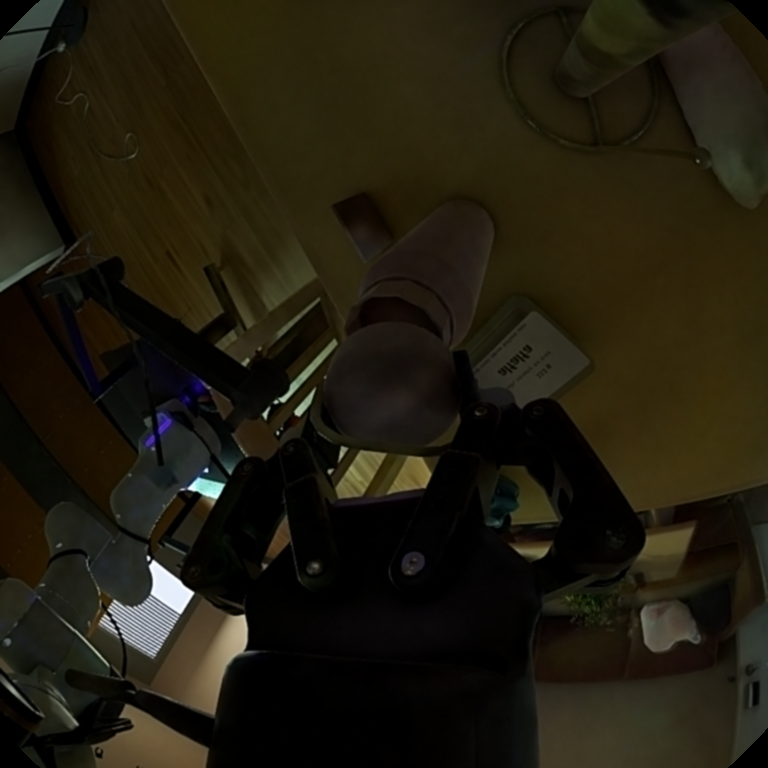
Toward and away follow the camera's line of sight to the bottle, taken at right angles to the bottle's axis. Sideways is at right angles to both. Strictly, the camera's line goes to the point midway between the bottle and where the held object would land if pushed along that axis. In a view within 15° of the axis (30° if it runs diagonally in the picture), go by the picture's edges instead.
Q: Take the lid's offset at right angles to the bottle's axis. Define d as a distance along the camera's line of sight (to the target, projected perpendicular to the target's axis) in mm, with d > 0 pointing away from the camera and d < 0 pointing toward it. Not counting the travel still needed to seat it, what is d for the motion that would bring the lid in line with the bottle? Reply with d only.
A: -3.5
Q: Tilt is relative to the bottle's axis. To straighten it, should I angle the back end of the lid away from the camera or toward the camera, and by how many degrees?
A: Away from the camera, 10 degrees
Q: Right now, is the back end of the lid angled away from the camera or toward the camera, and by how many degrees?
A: Toward the camera, 10 degrees
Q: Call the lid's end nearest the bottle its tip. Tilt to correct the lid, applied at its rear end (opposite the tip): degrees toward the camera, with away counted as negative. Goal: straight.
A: -10°
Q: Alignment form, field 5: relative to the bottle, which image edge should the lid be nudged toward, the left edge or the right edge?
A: Left edge
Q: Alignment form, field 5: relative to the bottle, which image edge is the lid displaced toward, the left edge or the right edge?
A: Right edge
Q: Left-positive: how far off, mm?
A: -9.5 mm
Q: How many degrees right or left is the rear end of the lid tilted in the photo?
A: 13° right.
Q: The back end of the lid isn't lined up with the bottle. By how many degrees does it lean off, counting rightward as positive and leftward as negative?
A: +13°
